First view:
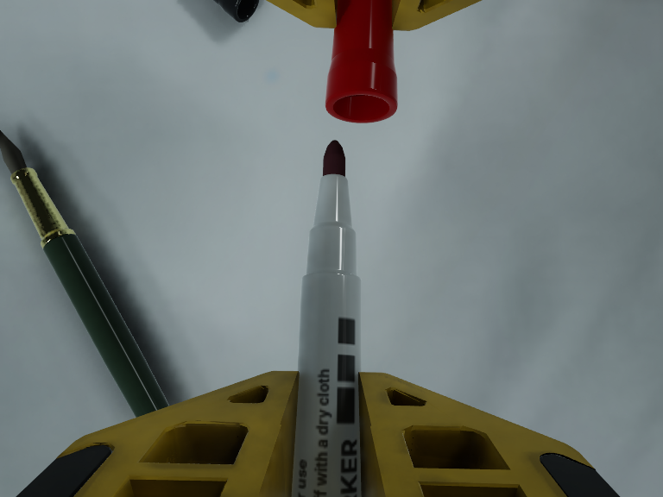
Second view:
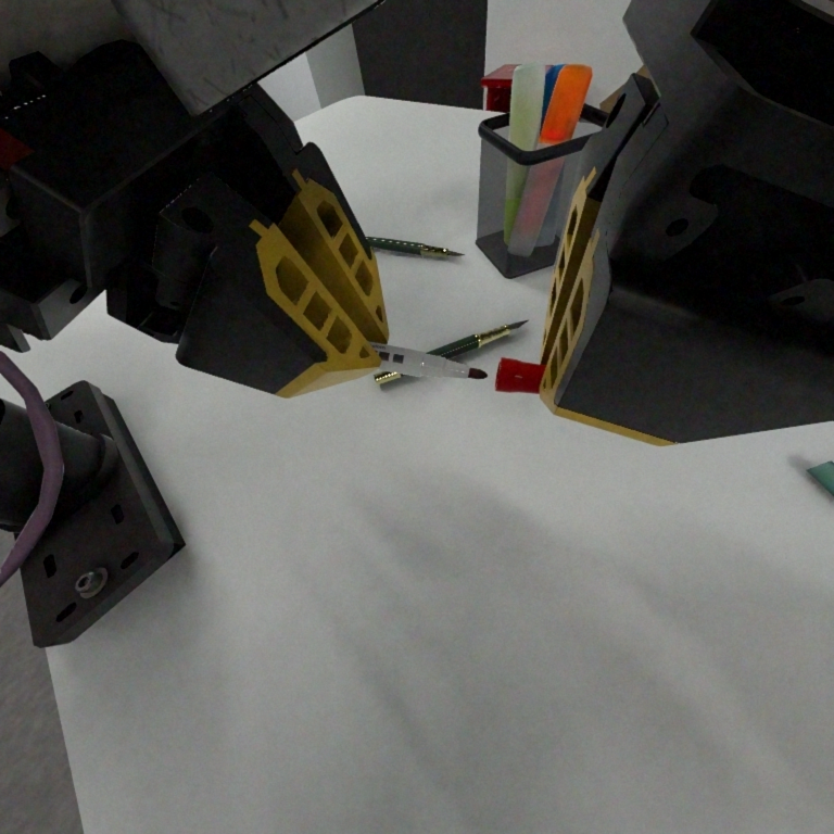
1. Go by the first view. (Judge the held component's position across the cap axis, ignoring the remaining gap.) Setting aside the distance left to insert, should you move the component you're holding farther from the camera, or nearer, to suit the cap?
Nearer
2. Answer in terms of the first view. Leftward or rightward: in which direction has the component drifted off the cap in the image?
Leftward
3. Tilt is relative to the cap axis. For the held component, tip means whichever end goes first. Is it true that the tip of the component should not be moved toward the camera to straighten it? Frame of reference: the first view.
No
